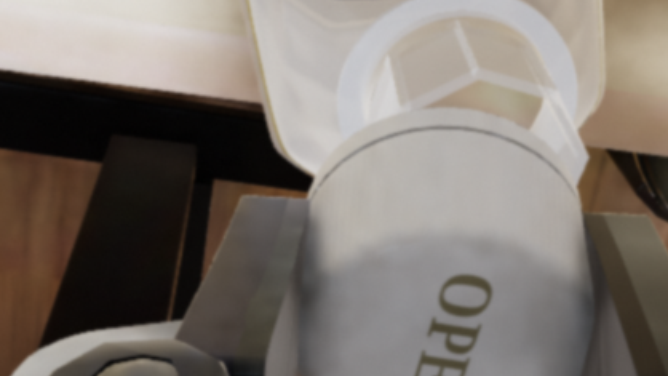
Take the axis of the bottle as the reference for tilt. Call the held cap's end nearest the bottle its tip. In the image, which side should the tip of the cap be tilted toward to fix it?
Left
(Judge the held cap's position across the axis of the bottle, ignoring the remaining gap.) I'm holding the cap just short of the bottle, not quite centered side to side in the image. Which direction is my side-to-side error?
Leftward.
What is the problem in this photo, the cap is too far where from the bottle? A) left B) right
A
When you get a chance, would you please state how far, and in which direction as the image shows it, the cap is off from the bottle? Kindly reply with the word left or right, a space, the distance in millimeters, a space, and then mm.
left 6.1 mm
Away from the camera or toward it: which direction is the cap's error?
Away from the camera.
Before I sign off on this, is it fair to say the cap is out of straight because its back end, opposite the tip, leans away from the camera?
Yes
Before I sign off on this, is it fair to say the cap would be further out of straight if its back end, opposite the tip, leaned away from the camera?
Yes
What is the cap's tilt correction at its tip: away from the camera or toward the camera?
The tip needs 4° away from the camera.
